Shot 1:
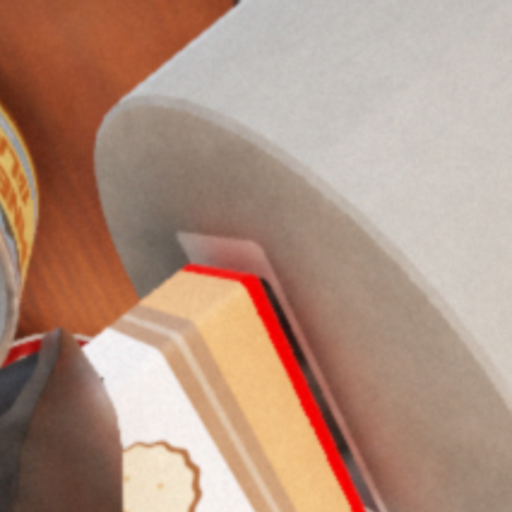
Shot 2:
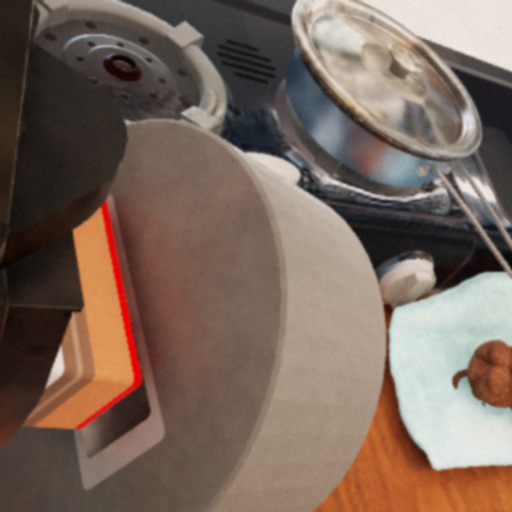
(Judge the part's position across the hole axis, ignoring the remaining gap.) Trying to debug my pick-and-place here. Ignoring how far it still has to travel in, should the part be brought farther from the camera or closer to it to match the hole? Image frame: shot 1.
Farther
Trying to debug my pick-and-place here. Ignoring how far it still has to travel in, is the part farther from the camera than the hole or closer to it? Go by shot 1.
Closer
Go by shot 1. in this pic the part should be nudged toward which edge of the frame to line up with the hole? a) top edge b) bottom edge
b
